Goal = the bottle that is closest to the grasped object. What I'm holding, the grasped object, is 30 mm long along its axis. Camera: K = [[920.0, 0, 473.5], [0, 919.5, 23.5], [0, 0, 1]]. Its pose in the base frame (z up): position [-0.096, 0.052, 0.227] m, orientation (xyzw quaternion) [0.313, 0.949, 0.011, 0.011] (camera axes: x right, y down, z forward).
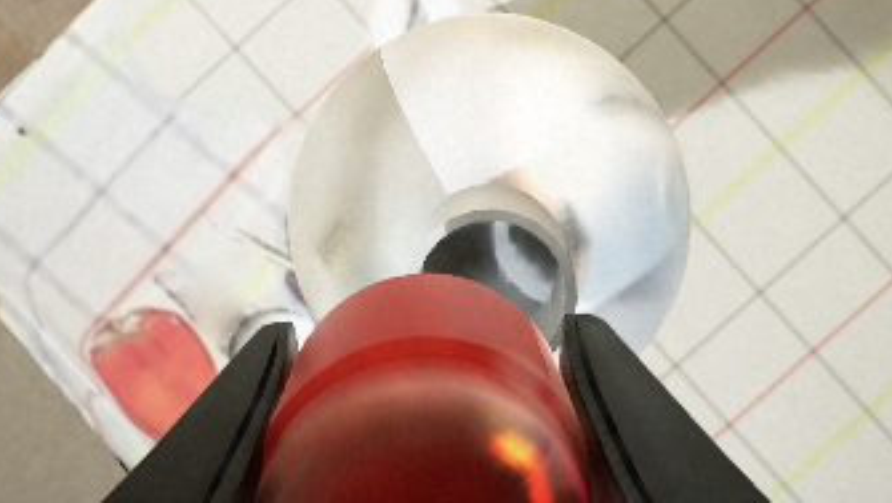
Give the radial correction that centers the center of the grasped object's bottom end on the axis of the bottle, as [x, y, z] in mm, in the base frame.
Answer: [-7.5, 1.2, 0.0]
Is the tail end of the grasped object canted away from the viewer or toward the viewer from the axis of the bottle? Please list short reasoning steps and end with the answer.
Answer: If it were straight, the grasped object would be seen about 24° from end-on
It's seen about 22° from end-on
Its tail end leans 24 - 22 = 2° toward the viewer, so its leading end points away from the viewer
Final answer: Toward
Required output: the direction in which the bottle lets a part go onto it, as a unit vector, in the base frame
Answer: [0.00, 0.00, -1.00]
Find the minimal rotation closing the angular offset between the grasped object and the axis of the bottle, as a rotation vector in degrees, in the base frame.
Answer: [0, 4, 0]
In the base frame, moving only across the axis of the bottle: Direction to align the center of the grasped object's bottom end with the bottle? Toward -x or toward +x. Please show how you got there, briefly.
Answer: Move to the right ≈ 6.5 mm, along [-0.76, 0.65, 0.00]
Move away from the viewer ≈ -4.0 mm, along [0.65, 0.76, 0.00]
x: 6.5 × -0.76 + -4.0 × 0.65 = -7.5 mm
Final answer: -x
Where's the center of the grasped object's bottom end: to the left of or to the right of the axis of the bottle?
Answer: Left
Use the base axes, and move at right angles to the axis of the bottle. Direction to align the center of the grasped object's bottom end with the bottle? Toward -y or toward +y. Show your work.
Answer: Move to the right ≈ 6.5 mm, along [-0.76, 0.65, 0.00]
Move away from the viewer ≈ -4.0 mm, along [0.65, 0.76, 0.00]
y: 6.5 × 0.65 + -4.0 × 0.76 = 1.2 mm
Final answer: +y
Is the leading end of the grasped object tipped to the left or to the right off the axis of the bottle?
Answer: Left
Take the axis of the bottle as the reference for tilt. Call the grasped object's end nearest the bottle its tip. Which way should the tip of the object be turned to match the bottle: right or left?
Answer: Right
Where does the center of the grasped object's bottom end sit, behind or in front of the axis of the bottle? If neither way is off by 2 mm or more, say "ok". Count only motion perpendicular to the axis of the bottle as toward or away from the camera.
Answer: Behind
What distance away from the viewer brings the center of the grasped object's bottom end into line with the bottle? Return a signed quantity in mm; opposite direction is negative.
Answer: -4.0
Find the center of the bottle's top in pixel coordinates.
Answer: (490, 294)
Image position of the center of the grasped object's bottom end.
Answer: (425, 406)
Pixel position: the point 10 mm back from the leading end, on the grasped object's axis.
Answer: (425, 449)
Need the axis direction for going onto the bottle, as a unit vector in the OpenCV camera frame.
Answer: [0.01, -0.03, 1.00]
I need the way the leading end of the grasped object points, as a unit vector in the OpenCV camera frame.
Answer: [-0.05, 0.02, 1.00]
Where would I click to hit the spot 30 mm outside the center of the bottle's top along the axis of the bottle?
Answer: (492, 394)
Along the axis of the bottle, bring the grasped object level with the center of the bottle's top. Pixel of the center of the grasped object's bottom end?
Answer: (438, 321)
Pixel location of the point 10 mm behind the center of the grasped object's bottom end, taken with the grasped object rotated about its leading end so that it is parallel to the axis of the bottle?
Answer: (418, 454)
